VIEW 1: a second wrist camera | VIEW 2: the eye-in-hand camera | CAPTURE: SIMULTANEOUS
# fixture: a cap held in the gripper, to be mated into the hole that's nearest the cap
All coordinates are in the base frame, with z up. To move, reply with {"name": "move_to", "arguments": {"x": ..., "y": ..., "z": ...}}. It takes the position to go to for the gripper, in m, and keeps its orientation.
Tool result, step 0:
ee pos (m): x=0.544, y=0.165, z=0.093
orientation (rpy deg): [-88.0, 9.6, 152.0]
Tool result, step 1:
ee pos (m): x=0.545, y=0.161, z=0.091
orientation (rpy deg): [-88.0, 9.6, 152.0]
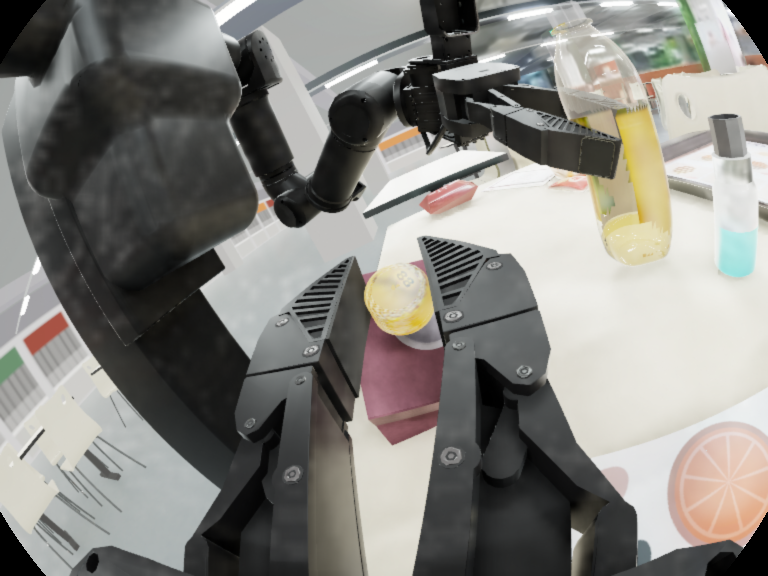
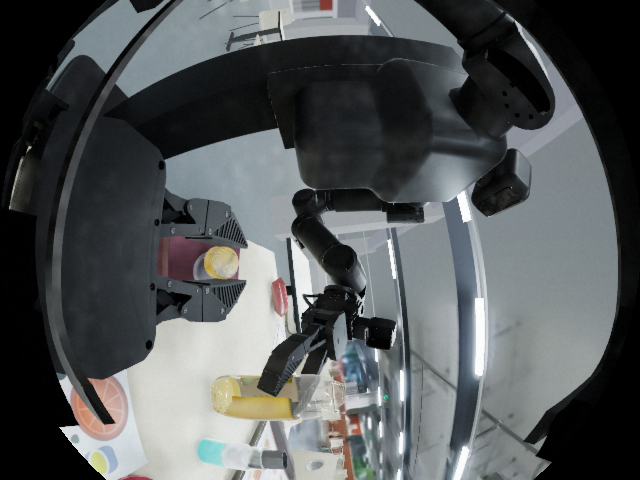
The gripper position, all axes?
x=0.545, y=0.161, z=0.091
